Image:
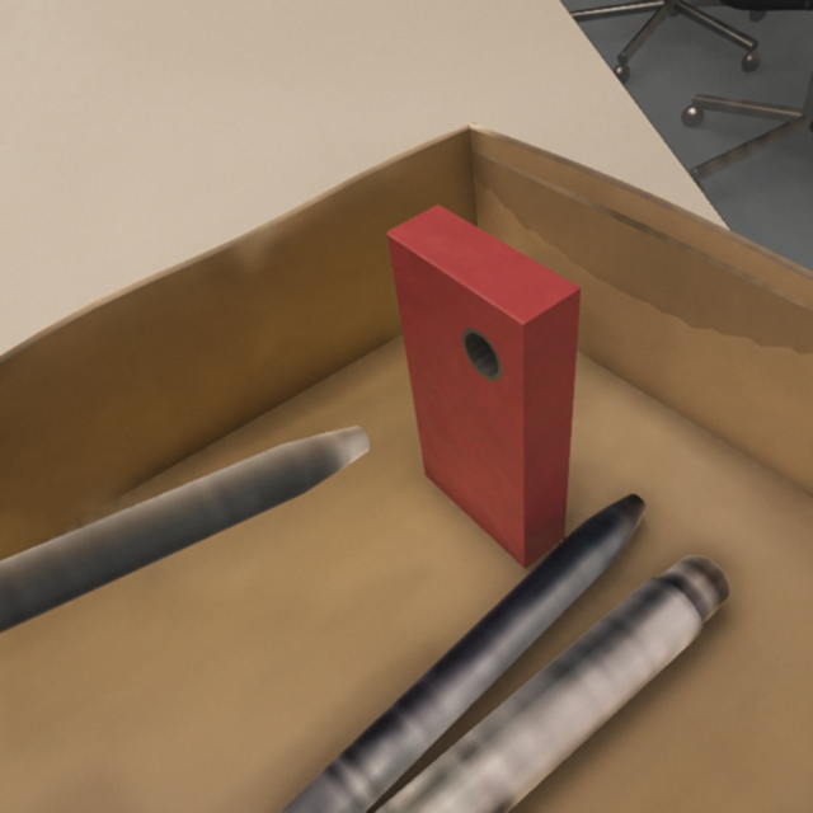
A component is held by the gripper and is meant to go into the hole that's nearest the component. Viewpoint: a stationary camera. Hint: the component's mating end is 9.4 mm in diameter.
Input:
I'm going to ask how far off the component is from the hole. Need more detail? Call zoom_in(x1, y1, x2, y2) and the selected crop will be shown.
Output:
zoom_in(190, 230, 550, 590)
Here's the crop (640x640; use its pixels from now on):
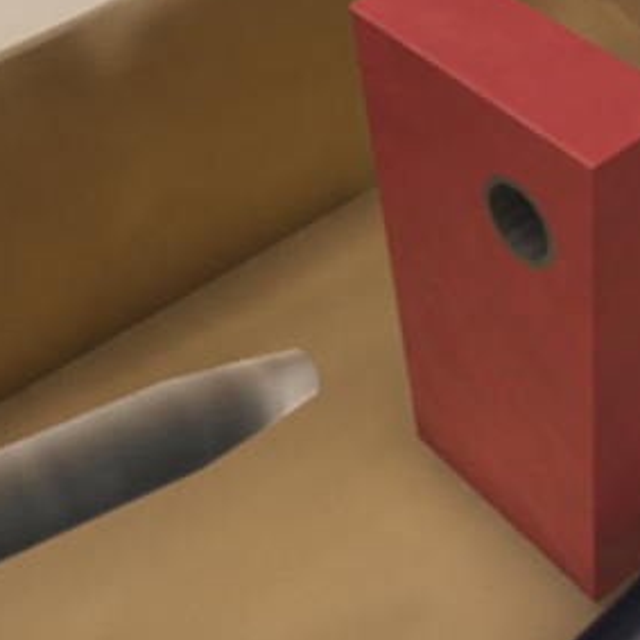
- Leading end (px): (304, 371)
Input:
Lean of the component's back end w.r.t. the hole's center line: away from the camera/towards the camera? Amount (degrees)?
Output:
10 degrees towards
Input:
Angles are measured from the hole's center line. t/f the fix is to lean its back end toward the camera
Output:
false
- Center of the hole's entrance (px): (518, 222)
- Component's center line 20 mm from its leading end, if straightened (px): (161, 464)
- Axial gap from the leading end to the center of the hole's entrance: 33.3 mm
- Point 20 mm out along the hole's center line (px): (392, 302)
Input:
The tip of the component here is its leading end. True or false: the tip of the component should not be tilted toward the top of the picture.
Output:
False
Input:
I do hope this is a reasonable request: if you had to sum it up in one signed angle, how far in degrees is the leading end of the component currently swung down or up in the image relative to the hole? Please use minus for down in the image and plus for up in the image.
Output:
-8°
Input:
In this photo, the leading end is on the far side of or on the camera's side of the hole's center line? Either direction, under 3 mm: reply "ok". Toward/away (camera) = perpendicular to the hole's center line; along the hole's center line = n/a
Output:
ok
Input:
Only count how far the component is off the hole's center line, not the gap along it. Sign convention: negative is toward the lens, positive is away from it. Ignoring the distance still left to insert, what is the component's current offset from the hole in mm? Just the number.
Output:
1.9
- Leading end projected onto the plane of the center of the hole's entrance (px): (517, 234)
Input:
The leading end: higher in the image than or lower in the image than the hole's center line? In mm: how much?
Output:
1.2 mm lower
